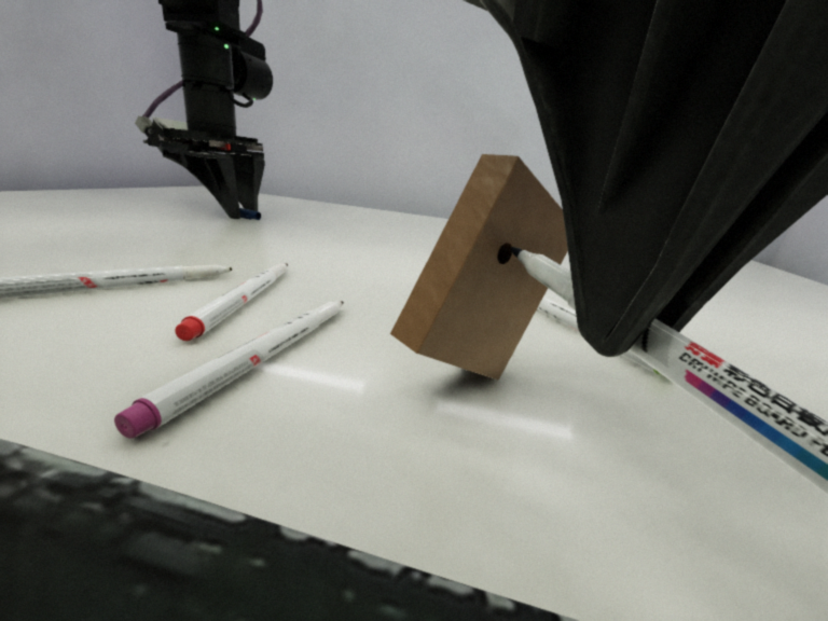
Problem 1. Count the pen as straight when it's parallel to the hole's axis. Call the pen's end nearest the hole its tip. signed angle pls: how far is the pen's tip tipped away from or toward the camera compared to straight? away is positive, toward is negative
+8°
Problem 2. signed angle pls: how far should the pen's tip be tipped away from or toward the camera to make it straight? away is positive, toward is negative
-8°
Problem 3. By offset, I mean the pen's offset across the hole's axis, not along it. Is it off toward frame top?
Yes
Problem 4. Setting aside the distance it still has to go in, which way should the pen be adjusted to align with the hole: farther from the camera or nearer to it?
Nearer
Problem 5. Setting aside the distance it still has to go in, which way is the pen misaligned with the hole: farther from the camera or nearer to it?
Farther
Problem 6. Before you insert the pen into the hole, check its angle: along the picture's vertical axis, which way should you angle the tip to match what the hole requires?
Down
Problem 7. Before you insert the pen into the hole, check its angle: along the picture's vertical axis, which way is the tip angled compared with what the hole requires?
Up
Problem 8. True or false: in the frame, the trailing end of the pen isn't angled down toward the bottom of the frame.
False
